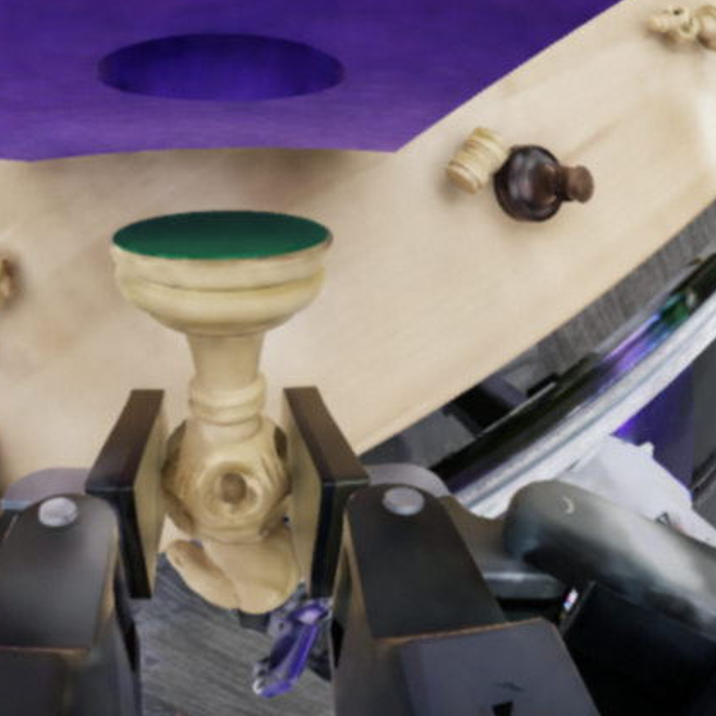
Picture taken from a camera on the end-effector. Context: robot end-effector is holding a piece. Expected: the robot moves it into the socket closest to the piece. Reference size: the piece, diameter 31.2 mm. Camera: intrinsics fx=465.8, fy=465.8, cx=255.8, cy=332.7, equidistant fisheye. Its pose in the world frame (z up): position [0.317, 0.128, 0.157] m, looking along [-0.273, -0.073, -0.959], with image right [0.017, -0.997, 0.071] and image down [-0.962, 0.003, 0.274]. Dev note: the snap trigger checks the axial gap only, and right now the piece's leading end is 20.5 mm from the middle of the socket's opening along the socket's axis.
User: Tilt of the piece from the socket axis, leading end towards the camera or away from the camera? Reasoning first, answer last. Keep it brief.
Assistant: If it were straight, the piece would be seen about 93° from end-on
It's seen about 101° from end-on
Its rear end leans 101 - 93 = 8° away from the camera, so its leading end points towards the camera
Final answer: towards

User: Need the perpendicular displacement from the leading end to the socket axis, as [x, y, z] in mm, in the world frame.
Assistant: [0.0, 0.4, 4.9]

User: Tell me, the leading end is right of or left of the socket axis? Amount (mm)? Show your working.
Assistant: Leading end at (220, 227), socket at (219, 74)
Gap along the axis ≈ 20.5 mm
Pushed straight in, it lands at (223, 84)
Its miss has a component of 3.5 px right
Scale that way ≈ 7.49 px/mm
Offset = 3.5 / 7.49 = 0.5 mm
Final answer: right, 0.5 mm

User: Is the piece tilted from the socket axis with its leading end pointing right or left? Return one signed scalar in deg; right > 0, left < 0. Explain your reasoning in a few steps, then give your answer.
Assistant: Leading end at (220, 227)
50 mm back along its center line: (229, 495)
If it were straight, that would be at (223, 522)
The difference has a component of 7.1 px right
At about 5.47 px/mm, that's 7.1 / 5.47 = 1.3 mm
Its rear end leans asin(1.3 / 50) = 1° that way, so its leading end points left
Final answer: -1

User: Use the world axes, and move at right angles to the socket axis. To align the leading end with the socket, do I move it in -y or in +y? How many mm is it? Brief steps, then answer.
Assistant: Move right ≈ -0.5 mm, along [0.00, -1.00, -0.01]
Move away from the camera ≈ -4.9 mm, along [0.00, 0.01, -1.00]
y: -0.5 × -1.0 + -4.9 × 0.01 = 0.5 mm
Final answer: +y, 0.5 mm

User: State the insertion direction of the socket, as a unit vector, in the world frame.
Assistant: [1.00, 0.00, 0.00]

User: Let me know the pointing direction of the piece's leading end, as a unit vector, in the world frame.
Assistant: [0.99, 0.02, 0.15]

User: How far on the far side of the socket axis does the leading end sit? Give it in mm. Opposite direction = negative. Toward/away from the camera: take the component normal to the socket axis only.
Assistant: 4.9

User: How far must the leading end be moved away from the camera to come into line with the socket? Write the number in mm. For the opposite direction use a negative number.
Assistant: -4.9

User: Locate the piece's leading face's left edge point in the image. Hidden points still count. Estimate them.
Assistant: (111, 232)

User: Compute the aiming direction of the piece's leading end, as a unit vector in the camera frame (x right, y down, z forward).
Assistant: [0.00, -0.91, -0.42]

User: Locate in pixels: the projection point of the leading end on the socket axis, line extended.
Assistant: (217, 229)
